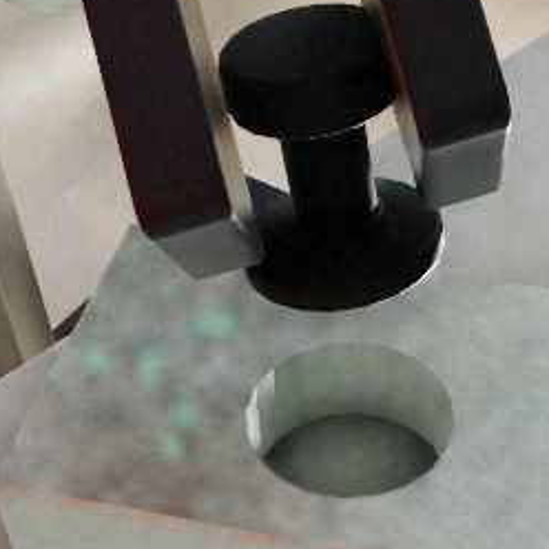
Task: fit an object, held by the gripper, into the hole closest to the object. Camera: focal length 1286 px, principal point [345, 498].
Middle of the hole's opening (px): [349, 416]
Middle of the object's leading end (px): [344, 255]
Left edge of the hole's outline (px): [245, 418]
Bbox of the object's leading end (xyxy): [245, 200, 444, 316]
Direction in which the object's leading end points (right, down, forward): [0.15, 0.71, 0.69]
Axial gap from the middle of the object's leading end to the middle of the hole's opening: 24 mm
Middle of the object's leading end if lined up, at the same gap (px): [347, 252]
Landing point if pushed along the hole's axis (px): [347, 419]
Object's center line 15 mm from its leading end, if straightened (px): [342, 126]

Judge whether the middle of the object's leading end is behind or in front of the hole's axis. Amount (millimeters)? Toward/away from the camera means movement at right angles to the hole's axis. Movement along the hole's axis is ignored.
0 mm

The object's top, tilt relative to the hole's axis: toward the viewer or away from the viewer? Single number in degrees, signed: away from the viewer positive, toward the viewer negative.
8

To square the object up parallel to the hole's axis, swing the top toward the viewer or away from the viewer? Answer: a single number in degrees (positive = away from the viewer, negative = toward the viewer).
-8

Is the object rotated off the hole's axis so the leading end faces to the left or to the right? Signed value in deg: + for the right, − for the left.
8

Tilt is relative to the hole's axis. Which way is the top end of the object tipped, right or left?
It's tipped left.
